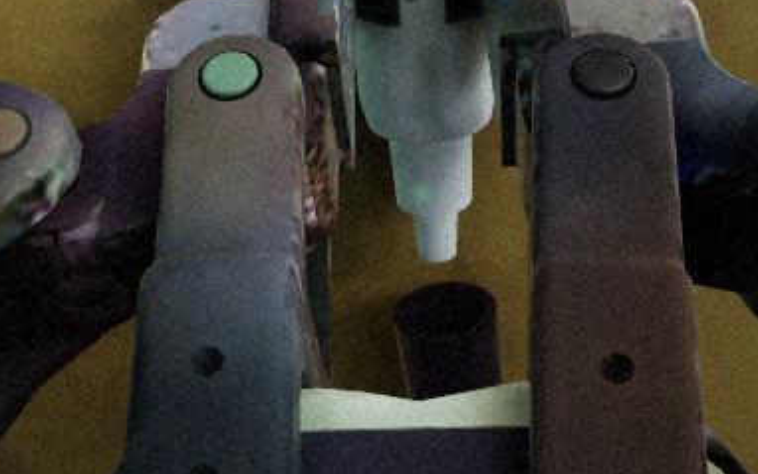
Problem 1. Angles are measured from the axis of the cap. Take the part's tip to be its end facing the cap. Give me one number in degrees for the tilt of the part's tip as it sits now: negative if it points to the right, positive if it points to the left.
+4°

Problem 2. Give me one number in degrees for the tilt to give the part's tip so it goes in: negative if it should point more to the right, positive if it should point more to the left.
-4°

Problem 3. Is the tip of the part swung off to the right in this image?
No.
